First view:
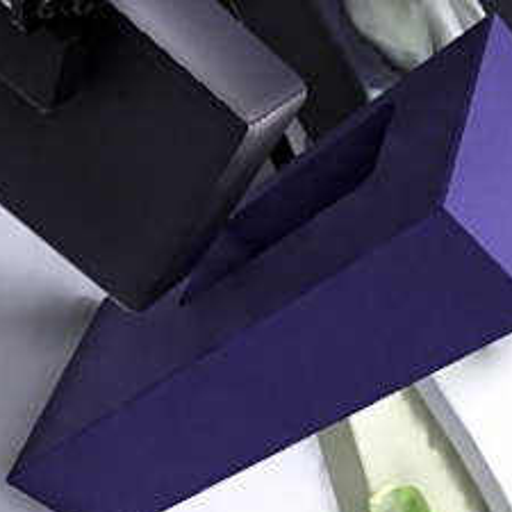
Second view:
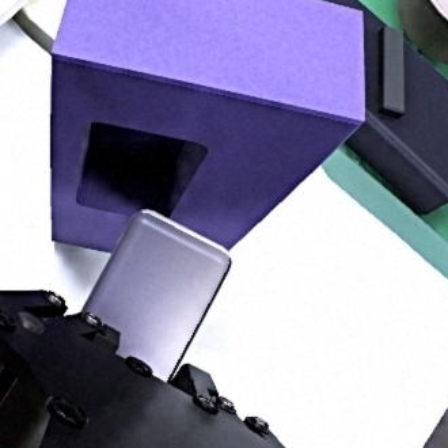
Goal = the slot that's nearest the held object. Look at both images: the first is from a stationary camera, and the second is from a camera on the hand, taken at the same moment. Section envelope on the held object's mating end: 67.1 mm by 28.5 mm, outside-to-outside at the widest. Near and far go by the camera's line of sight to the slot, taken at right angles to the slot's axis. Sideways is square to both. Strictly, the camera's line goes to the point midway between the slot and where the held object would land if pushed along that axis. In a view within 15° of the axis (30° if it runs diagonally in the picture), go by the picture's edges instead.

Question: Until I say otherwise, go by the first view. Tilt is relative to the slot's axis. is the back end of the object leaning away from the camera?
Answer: yes
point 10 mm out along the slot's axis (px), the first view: (252, 179)
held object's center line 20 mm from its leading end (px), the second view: (147, 290)
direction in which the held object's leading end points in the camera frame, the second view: [0.46, -0.86, 0.22]
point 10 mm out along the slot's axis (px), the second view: (126, 211)
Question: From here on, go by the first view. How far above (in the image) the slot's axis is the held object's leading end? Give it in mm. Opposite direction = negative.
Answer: -10.0
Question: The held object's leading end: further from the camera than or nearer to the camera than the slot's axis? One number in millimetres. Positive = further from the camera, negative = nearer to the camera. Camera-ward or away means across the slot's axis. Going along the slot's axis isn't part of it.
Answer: -13.0
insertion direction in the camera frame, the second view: [0.15, -0.87, 0.46]
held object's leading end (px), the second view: (178, 231)
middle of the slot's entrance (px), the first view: (283, 207)
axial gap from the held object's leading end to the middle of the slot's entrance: 13.5 mm
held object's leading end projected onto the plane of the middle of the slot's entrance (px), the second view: (184, 190)
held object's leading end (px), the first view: (222, 210)
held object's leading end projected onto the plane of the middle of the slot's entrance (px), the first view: (267, 249)
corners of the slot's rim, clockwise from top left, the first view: (213, 230), (399, 94), (370, 178), (174, 312)
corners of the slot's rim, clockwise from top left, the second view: (84, 118), (212, 145), (165, 223), (75, 204)
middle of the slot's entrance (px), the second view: (132, 180)
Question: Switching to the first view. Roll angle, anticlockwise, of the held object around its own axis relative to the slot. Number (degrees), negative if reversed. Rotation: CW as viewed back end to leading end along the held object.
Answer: 1.1
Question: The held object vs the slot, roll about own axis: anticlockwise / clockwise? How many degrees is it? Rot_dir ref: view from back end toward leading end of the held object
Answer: 1.1° anticlockwise
